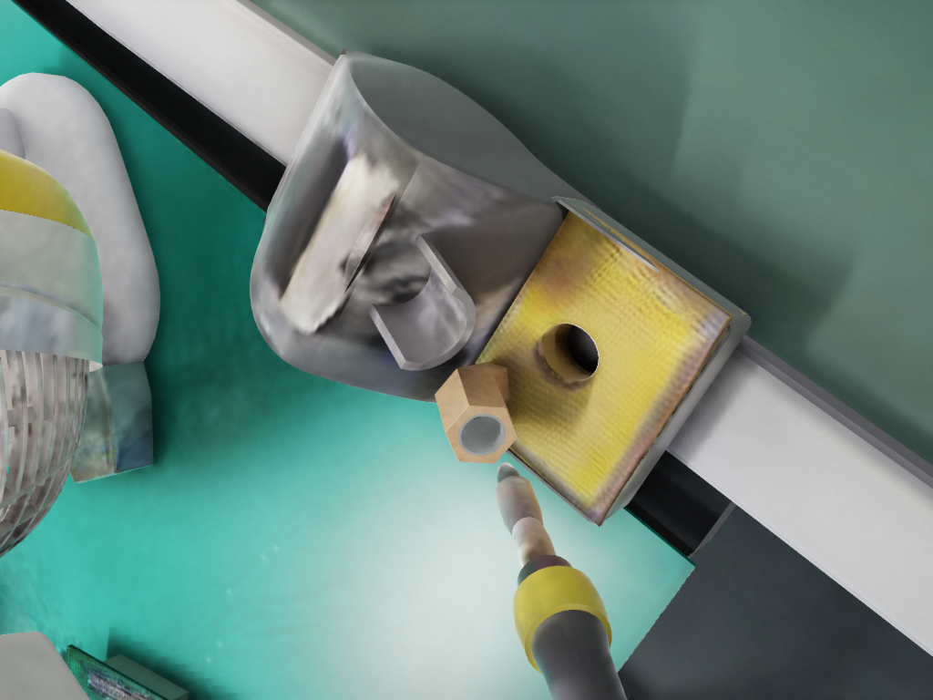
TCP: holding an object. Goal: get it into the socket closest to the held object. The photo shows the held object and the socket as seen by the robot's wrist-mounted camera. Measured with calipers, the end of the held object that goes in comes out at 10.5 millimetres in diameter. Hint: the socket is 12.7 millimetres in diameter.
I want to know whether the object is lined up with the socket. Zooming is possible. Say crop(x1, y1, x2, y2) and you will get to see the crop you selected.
crop(390, 380, 600, 590)
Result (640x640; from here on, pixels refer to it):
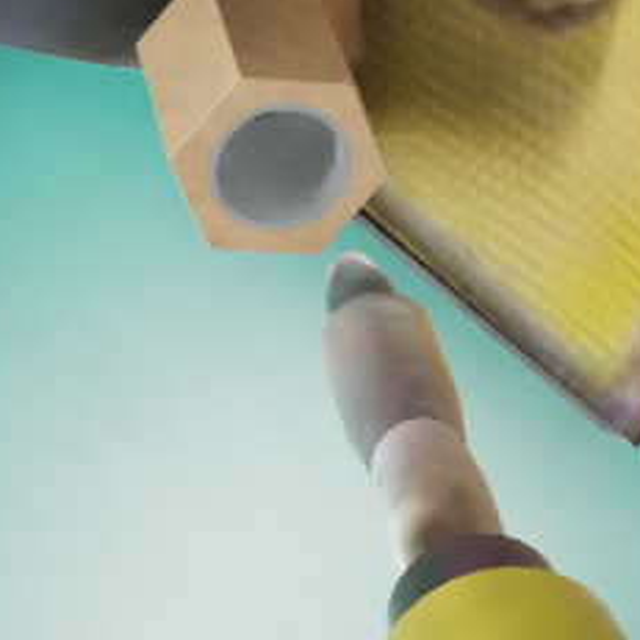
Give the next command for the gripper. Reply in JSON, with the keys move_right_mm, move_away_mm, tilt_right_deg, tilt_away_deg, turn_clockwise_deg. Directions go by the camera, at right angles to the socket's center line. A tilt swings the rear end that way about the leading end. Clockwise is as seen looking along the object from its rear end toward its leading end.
{"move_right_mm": -3.1, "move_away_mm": 0.0, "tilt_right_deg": 0, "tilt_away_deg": 5, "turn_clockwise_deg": 0}
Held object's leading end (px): (346, 262)
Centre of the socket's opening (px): (280, 167)
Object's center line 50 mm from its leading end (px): (450, 544)
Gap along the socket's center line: 20 mm
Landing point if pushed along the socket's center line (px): (309, 157)
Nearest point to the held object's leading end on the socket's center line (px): (315, 273)
